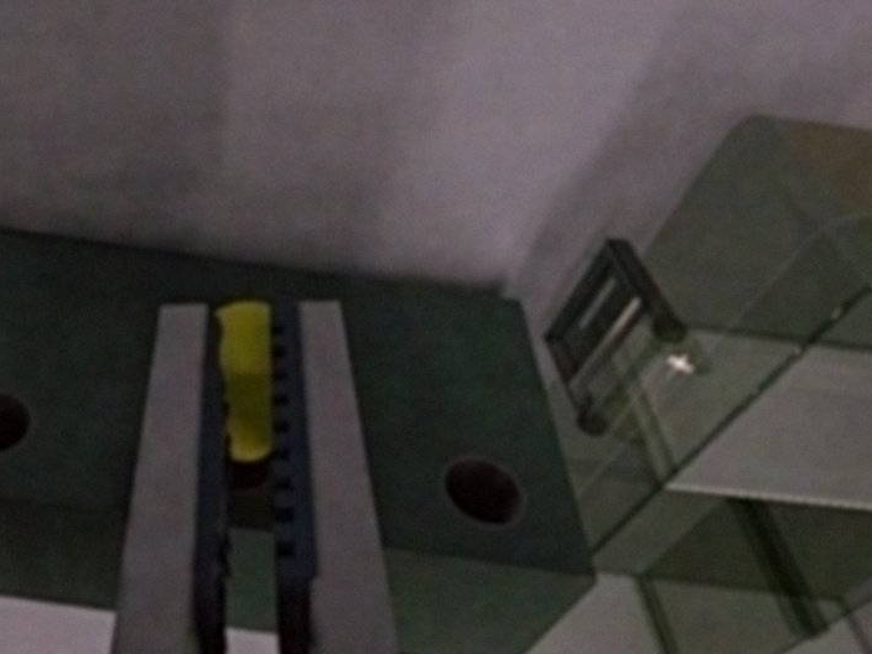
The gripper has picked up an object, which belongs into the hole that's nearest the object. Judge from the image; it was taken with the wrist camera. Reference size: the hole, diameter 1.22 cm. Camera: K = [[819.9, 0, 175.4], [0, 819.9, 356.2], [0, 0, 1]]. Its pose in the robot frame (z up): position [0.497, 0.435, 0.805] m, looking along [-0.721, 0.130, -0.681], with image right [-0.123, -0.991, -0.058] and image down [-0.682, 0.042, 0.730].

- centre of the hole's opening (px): (237, 456)
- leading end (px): (245, 442)
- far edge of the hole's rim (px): (245, 427)
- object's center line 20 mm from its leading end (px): (249, 356)
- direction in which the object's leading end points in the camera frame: [0.04, 0.65, 0.75]
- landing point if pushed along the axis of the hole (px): (241, 456)
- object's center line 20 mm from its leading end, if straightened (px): (268, 354)
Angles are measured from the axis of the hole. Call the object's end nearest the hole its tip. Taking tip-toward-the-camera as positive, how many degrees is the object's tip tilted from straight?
-4 degrees
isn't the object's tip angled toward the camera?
no
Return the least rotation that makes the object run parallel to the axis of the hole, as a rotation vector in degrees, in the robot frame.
[0, 2, -8]
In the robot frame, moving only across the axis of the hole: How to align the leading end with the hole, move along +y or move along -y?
+y
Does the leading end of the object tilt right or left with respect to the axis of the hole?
right
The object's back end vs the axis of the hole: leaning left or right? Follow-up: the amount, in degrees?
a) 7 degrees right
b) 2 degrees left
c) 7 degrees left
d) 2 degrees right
c
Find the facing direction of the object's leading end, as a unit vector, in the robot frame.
[-1.00, 0.09, -0.04]
